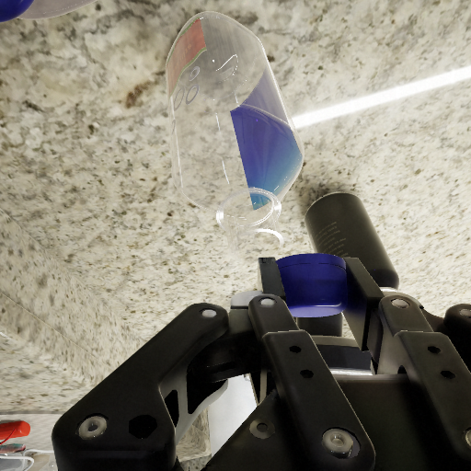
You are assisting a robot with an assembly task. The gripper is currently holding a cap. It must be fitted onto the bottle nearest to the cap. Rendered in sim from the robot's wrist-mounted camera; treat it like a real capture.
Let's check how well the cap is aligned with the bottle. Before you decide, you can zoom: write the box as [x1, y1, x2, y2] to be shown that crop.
[190, 130, 420, 360]
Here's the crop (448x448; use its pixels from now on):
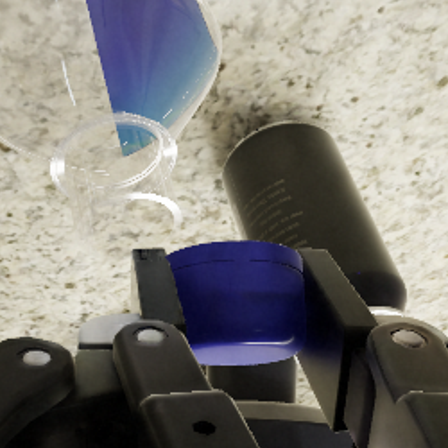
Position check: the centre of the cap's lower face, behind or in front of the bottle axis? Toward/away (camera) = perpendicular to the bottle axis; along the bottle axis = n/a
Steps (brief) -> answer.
Leading end at [229, 262], bottle at [128, 228]
Gap along the axis ≈ 17.6 mm
Pushed straight on, it lands at [209, 199]
Its miss has a component of 6.8 px toward the viewer
Scale that way ≈ 2.62 px/mm
Offset = 6.8 / 2.62 = 2.6 mm
Final answer: in front
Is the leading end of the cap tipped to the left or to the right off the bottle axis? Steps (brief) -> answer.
Leading end at [229, 262]
10 mm back along its center line: [232, 308]
If it were straight, that would be at [241, 301]
The difference has a component of 10.5 px to the left
At about 4.88 px/mm, that's 10.5 / 4.88 = 2.2 mm
Its back end leans asin(2.2 / 10) = 13° that way, so its leading end points to the right
Final answer: right
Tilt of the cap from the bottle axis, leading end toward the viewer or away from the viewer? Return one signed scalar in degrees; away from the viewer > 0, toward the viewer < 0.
-16
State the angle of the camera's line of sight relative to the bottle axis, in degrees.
53°
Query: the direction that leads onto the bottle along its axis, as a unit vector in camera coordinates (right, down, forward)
[-0.14, -0.76, 0.63]
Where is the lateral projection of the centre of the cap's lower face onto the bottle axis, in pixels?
[143, 291]
